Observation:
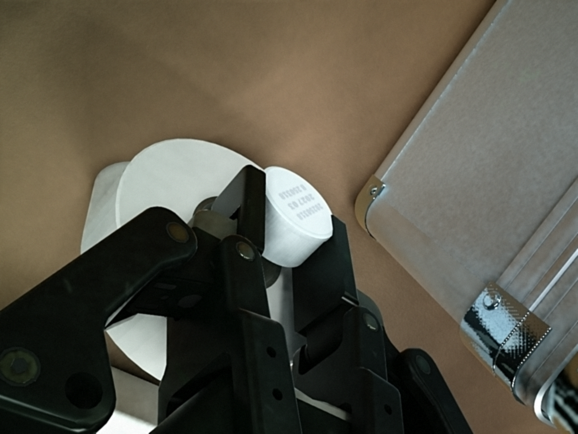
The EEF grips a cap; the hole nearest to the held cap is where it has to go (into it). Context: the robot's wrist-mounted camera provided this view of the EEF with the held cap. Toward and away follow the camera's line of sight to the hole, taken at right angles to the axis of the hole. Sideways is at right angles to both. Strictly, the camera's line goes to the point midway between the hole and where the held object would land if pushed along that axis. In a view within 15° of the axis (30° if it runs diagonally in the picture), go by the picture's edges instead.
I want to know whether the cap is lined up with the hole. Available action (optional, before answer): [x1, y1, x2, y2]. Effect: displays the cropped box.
[160, 130, 350, 320]
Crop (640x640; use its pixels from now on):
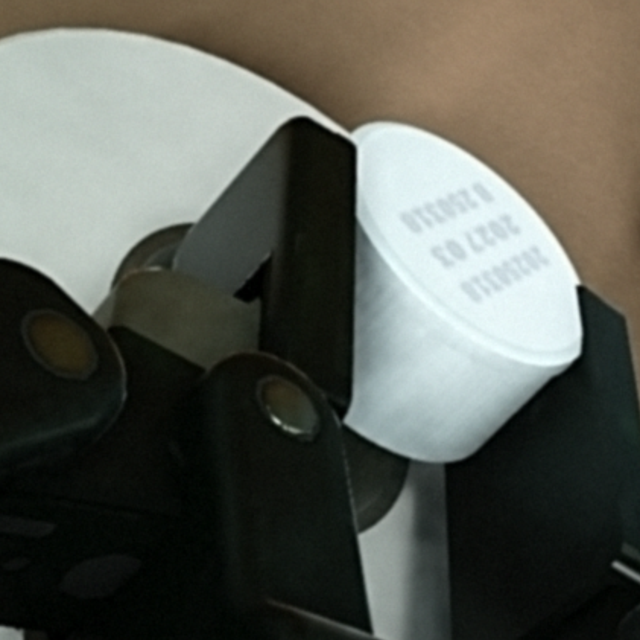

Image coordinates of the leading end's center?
(374, 339)

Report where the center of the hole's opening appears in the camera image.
(266, 376)

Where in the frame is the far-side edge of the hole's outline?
(342, 311)

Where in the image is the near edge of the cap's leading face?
(310, 393)

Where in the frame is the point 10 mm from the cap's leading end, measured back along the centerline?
(436, 274)

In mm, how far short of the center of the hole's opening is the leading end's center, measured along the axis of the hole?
9.0 mm

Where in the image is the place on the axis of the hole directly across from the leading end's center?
(319, 328)

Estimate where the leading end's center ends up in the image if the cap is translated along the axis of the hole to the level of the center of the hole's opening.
(320, 384)

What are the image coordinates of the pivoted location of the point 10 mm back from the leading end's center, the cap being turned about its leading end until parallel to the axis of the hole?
(437, 285)

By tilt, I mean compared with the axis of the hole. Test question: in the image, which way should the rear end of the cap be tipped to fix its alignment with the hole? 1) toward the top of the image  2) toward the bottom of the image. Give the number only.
2

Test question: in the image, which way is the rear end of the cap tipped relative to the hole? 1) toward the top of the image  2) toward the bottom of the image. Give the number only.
1

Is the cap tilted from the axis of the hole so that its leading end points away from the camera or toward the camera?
toward

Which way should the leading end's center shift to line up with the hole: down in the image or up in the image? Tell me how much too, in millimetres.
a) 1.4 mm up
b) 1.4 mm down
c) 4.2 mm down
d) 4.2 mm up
d

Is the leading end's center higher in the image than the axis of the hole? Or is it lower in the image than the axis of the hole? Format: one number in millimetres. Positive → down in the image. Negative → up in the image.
4.2

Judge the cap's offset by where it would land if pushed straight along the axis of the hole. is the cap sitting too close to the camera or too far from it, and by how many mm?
too far from the camera, 5.5 mm

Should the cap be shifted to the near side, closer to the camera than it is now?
Yes
